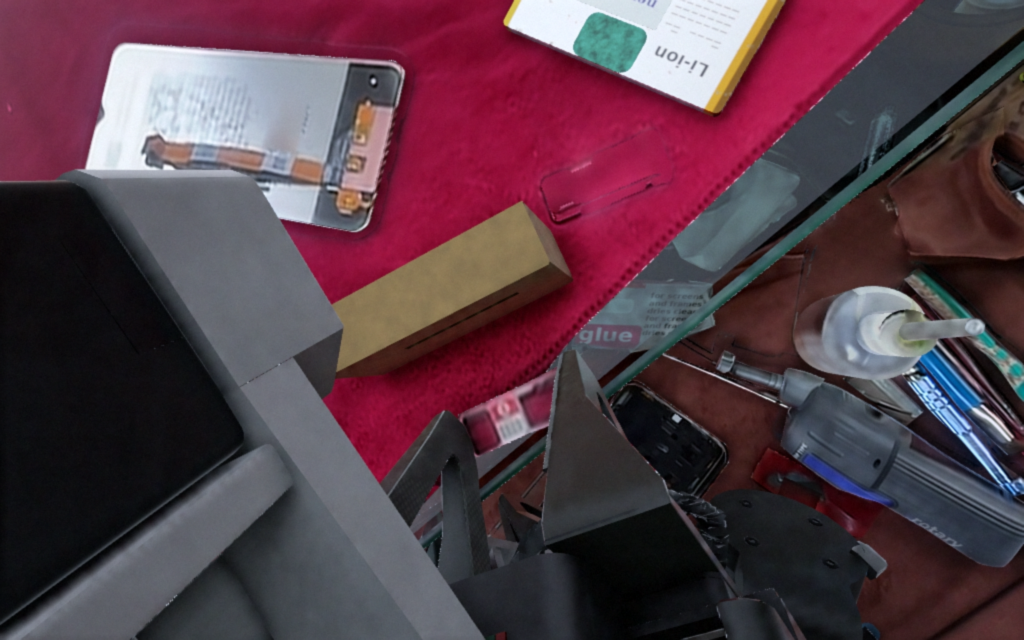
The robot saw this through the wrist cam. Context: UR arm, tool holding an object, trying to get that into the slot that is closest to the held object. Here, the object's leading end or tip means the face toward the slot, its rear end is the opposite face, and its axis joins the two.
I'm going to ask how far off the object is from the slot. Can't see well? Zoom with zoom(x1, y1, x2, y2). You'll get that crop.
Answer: zoom(340, 210, 620, 490)
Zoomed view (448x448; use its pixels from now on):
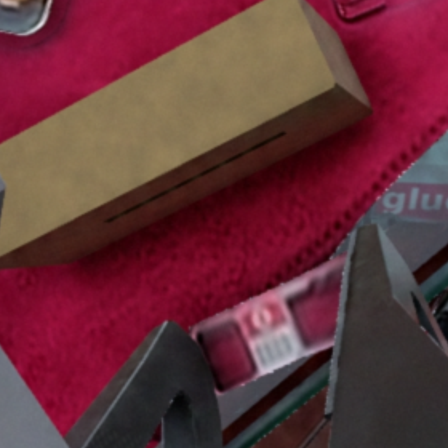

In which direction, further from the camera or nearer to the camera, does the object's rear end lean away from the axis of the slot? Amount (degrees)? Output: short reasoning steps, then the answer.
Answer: If it were straight, the object would be seen about 87° from end-on
It's seen about 88° from end-on
Its rear end leans 88 - 87 = 1° further from the camera, so its leading end points nearer to the camera
Answer: Further, 1 degree

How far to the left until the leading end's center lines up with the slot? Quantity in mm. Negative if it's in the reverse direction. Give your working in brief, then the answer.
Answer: Leading end at (275, 283), slot at (192, 178)
Gap along the axis ≈ 27.2 mm
Pushed straight in, it lands at (222, 159)
Its miss has a component of 35.1 px to the right
Scale that way ≈ 4.87 px/mm
Offset = 35.1 / 4.87 = 7.2 mm
Answer: +7.2

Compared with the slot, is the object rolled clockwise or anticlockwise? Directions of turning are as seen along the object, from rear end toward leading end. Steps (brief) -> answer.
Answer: Across its leading end, its midline runs from (188, 324) to (370, 238)
Matched to the slot, that would run from (185, 325) to (371, 238)
So it's rolled about 4° anticlockwise
Answer: Anticlockwise

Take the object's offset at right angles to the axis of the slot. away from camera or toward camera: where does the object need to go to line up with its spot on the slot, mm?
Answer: away from camera, 6.3 mm

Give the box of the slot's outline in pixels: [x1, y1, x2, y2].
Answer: [101, 131, 287, 222]

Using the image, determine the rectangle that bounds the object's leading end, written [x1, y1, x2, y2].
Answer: [186, 238, 371, 325]

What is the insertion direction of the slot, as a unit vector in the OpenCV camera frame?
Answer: [-0.40, -0.90, 0.17]

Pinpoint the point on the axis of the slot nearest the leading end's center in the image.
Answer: (243, 299)
